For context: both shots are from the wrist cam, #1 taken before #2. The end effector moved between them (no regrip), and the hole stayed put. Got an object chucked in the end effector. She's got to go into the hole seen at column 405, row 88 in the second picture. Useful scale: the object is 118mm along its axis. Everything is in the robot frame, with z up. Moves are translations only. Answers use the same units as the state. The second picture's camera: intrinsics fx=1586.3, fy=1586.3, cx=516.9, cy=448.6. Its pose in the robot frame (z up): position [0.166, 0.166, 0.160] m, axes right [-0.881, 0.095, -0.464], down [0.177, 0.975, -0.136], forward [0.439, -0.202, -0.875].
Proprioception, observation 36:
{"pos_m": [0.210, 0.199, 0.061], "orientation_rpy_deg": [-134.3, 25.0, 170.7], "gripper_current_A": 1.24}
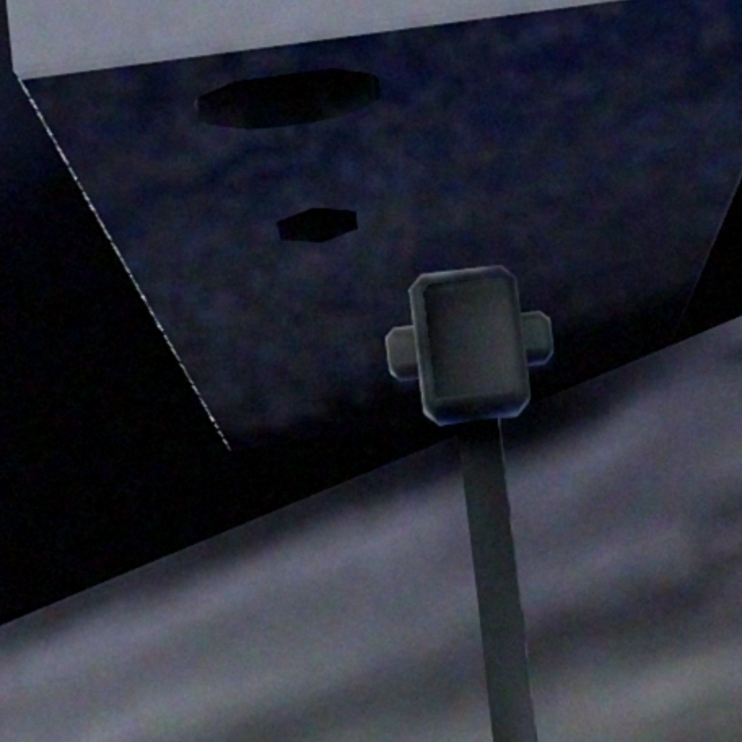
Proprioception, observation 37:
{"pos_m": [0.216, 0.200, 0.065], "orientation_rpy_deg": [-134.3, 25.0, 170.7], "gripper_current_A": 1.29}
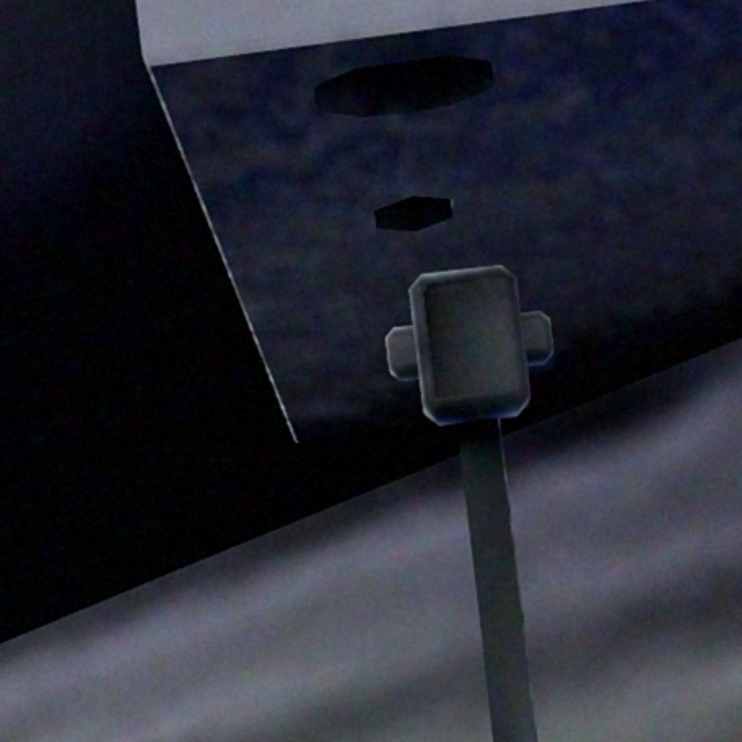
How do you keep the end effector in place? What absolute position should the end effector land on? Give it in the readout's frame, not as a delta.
[0.216, 0.200, 0.065]
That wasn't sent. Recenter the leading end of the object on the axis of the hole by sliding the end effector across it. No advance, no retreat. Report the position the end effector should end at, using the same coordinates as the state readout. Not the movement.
[0.218, 0.200, 0.065]
